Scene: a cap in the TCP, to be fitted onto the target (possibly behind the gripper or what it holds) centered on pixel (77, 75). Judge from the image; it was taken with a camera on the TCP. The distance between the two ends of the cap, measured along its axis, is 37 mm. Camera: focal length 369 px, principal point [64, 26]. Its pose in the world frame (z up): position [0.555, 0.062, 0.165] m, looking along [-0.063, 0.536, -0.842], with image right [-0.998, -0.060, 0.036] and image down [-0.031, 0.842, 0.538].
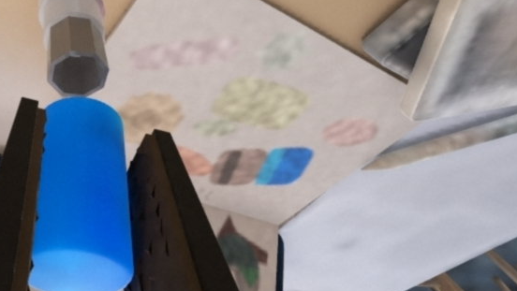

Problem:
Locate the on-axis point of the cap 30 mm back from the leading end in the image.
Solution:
[74, 238]
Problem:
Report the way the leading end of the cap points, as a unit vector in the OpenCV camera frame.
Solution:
[0.07, -0.57, 0.82]
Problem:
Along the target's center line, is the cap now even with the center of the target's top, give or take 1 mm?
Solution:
no
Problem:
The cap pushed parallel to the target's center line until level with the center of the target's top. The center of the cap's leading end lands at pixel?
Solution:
[76, 93]
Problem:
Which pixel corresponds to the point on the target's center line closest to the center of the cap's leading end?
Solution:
[81, 107]
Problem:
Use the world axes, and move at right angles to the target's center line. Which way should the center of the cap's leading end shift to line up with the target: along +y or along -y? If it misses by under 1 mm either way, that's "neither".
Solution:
-y
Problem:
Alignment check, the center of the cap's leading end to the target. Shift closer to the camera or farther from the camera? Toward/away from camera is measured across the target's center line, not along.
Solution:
closer
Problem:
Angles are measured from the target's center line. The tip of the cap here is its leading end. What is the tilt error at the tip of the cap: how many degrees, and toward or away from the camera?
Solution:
2° toward the camera
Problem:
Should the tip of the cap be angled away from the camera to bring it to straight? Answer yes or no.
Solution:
yes
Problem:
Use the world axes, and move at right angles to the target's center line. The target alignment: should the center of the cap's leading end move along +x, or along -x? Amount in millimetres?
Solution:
0 mm
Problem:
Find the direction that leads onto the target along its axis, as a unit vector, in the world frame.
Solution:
[0.00, 0.00, -1.00]
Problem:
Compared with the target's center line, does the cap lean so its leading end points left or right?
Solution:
right
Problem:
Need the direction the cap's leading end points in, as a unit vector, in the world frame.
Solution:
[-0.11, -0.05, -0.99]
